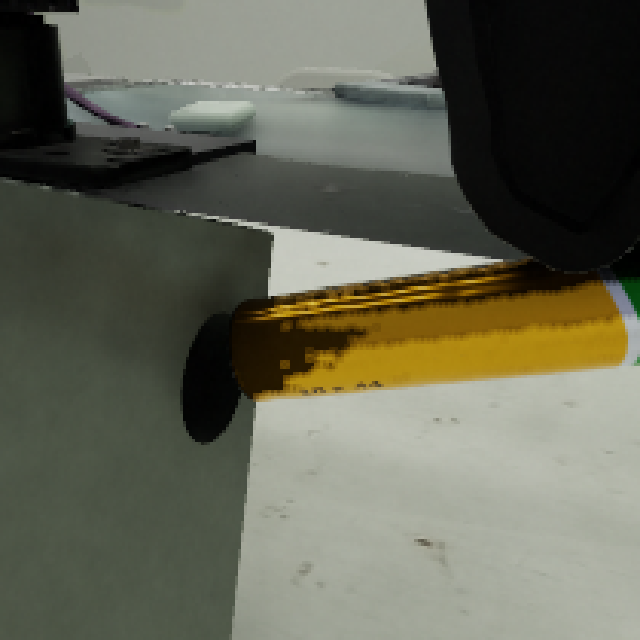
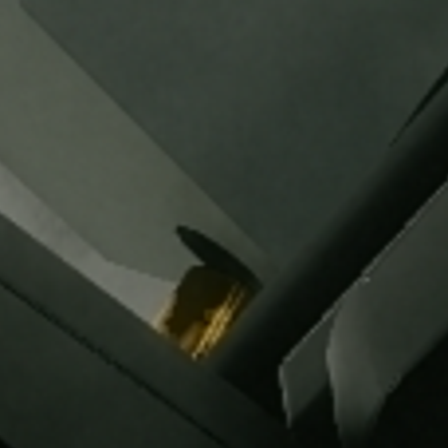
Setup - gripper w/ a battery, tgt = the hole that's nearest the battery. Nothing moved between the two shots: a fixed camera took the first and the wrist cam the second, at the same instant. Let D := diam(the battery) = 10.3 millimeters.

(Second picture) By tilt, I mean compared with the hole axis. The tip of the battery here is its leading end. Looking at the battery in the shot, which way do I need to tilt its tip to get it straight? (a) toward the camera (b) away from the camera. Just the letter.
a
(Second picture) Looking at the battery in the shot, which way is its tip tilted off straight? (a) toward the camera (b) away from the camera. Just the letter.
b
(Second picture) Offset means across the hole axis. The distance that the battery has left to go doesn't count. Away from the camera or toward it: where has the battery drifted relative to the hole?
Toward it
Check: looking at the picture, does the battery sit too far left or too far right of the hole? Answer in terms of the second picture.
Too far right
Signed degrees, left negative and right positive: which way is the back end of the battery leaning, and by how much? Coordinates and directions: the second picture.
+5°
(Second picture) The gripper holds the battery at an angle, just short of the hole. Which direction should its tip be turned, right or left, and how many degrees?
Right, 5 degrees
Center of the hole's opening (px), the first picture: (215, 378)
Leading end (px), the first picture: (250, 352)
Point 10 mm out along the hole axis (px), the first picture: (310, 394)
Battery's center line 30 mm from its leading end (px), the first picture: (564, 312)
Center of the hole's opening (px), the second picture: (220, 261)
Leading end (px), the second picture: (226, 291)
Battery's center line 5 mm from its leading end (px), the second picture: (206, 326)
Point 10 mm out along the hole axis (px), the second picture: (168, 330)
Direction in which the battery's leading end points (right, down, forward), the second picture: [0.47, -0.75, 0.46]
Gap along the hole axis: 2.7 mm
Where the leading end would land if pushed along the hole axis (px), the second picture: (240, 272)
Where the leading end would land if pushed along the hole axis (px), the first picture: (224, 347)
